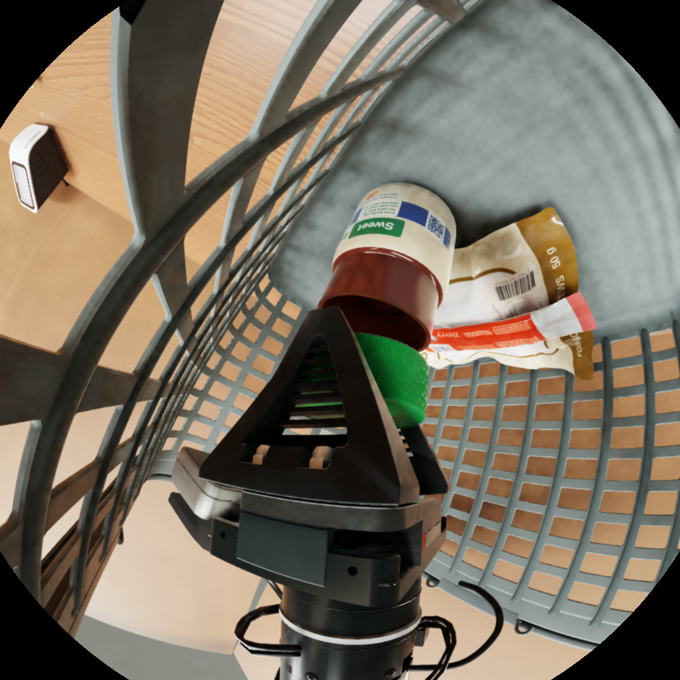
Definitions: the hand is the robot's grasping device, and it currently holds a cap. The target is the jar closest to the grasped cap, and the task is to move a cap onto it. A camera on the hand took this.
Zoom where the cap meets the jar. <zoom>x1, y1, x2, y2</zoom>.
<zoom>270, 250, 480, 460</zoom>
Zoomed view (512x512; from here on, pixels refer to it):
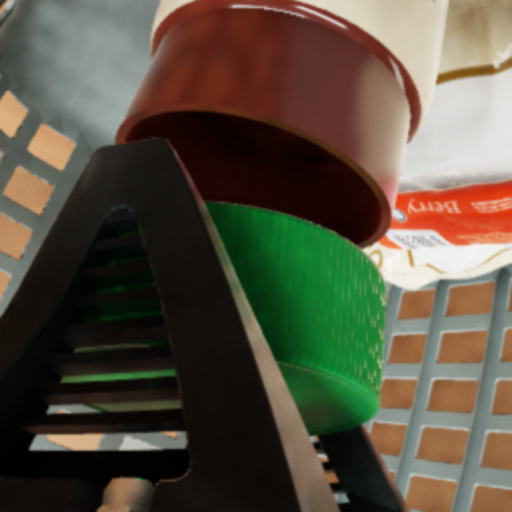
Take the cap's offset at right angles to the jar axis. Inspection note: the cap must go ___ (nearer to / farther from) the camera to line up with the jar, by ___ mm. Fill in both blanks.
Nearer to, 8.0 mm
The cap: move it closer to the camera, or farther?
Closer
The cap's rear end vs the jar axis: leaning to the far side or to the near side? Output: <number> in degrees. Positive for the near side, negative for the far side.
8
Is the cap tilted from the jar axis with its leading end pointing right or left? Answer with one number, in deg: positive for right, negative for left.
-12
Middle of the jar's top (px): [249, 191]
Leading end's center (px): [218, 286]
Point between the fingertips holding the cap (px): [226, 238]
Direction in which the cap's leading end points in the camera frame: [0.14, -0.86, 0.48]
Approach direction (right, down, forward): [0.35, -0.87, 0.35]
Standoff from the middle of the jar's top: 1.86 cm
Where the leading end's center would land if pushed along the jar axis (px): [247, 207]
